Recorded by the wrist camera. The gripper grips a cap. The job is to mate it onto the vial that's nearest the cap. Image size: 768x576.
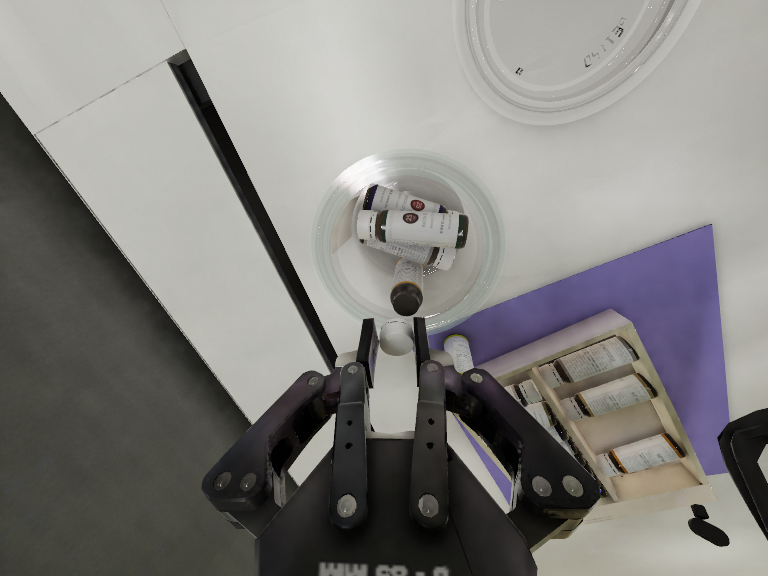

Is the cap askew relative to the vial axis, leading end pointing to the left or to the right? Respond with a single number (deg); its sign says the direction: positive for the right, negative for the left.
-5
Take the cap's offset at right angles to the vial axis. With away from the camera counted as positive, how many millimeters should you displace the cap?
-9.2 mm
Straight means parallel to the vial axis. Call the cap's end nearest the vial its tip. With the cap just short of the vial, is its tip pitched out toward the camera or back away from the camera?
Out toward the camera
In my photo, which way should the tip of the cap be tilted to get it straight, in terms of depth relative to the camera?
Away from the camera
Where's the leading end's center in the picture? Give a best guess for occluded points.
(396, 329)
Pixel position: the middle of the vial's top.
(405, 305)
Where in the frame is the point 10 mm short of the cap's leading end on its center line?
(396, 341)
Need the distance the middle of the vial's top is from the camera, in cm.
19.5 cm
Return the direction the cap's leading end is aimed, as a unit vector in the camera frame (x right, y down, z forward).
[0.03, -0.59, 0.81]
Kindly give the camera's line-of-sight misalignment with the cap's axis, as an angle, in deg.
45°
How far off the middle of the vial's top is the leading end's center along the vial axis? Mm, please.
16.9 mm
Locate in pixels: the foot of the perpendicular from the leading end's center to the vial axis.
(404, 318)
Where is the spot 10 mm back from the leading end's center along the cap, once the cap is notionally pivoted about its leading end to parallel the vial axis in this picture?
(395, 339)
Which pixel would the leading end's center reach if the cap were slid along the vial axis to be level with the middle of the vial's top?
(398, 315)
